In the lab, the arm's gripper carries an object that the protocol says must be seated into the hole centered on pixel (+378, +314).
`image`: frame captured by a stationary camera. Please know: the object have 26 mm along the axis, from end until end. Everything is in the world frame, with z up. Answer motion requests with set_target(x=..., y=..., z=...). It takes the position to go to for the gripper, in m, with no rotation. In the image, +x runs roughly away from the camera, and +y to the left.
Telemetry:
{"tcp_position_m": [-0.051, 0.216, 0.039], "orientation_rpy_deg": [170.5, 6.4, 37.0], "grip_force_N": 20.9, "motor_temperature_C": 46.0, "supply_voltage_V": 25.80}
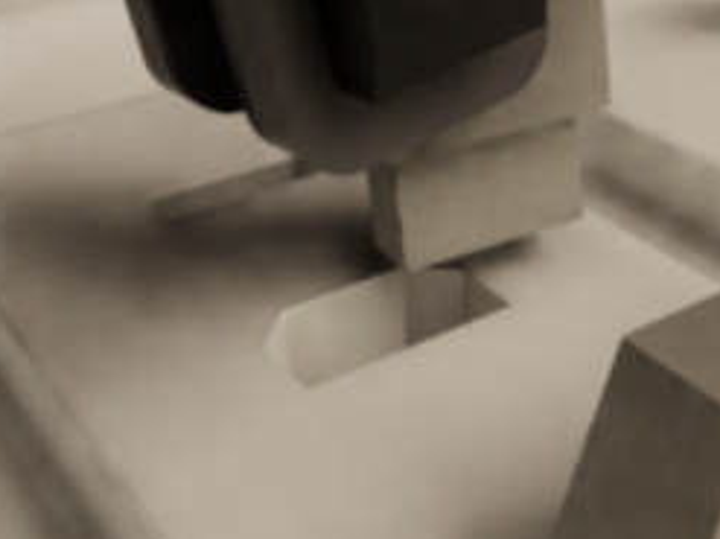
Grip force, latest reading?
20.9 N
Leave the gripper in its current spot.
set_target(x=-0.051, y=0.216, z=0.039)
